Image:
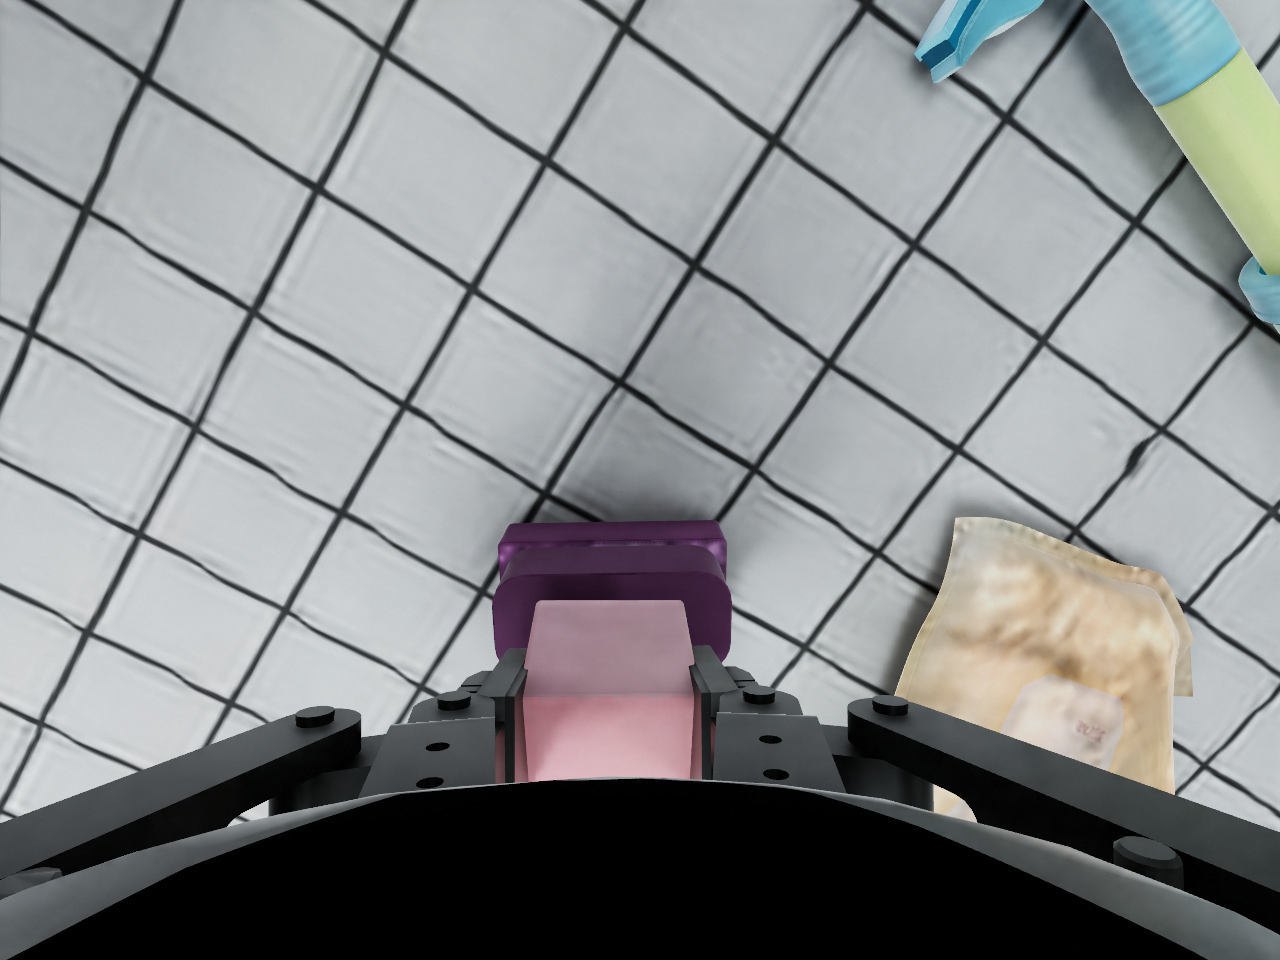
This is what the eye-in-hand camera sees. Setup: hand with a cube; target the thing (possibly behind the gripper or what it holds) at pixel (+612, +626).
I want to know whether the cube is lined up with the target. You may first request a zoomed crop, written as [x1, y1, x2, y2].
[360, 430, 860, 930]
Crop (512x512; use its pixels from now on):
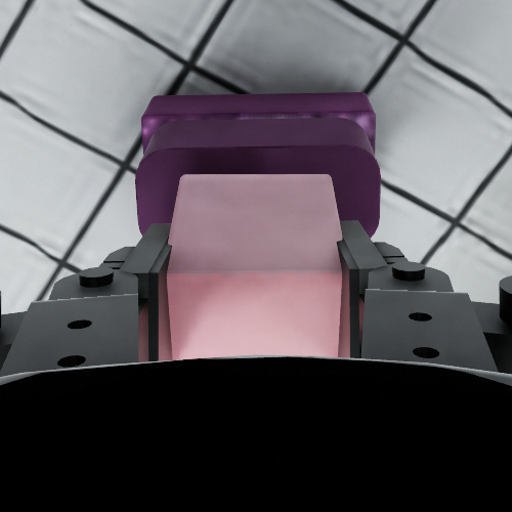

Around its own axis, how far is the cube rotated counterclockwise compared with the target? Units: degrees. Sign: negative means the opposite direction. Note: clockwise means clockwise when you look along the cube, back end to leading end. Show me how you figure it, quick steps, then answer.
Across its leading end, its midline runs from (182, 233) to (328, 232)
Matched to the target, that would run from (182, 235) to (328, 231)
So it's rolled about 1° clockwise
Final answer: -1

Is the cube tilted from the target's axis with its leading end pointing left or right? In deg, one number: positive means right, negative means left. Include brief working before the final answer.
Leading end at (255, 233)
30 mm back along its center line: (255, 333)
If it were straight, that would be at (252, 315)
The difference has a component of 3.3 px right
At about 5.44 px/mm, that's 3.3 / 5.44 = 0.6 mm
Its back end leans asin(0.6 / 30) = 1° that way, so its leading end points left
Final answer: -1

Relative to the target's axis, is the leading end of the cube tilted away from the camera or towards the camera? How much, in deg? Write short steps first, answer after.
If it were straight, the cube would be seen about 29° from end-on
It's seen about 37° from end-on
Its back end leans 37 - 29 = 8° away from the camera, so its leading end points towards the camera
Final answer: towards, 8°

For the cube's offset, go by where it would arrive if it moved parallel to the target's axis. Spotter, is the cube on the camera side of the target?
No

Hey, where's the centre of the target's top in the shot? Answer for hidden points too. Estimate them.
(258, 200)

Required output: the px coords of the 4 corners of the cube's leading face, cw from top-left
(180, 172), (331, 172), (325, 288), (185, 290)

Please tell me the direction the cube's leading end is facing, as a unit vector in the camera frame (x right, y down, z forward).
[-0.04, -0.37, 0.93]

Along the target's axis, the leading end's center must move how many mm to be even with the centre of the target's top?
12.9 mm

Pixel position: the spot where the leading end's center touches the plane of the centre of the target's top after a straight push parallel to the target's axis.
(256, 206)

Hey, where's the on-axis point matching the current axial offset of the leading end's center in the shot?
(258, 226)
